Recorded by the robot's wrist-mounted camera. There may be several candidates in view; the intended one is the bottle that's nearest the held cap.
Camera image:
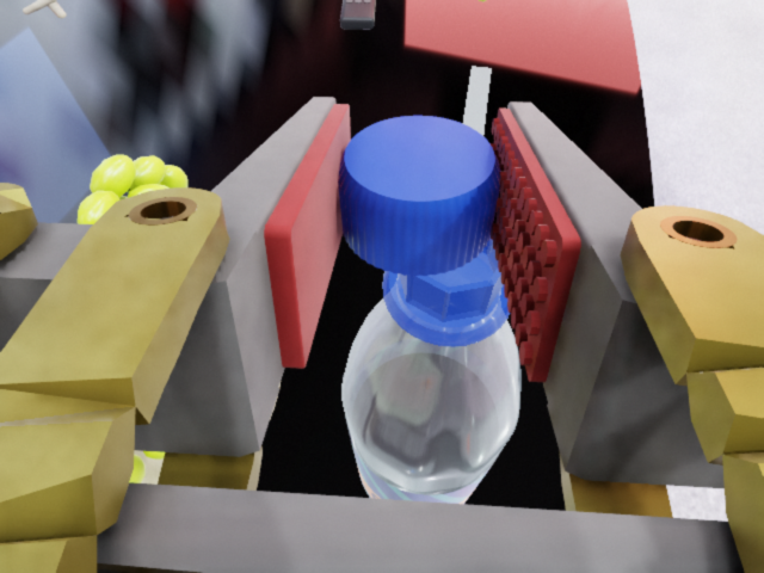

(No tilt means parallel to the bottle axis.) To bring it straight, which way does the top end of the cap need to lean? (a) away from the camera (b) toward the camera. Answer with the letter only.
b
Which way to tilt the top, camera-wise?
Toward the camera.
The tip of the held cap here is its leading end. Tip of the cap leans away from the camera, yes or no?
No
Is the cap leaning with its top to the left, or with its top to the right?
Top to the left
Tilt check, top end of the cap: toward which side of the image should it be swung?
Right
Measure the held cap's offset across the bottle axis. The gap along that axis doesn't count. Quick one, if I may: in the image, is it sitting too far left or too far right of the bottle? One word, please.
left
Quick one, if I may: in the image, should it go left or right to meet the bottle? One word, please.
right
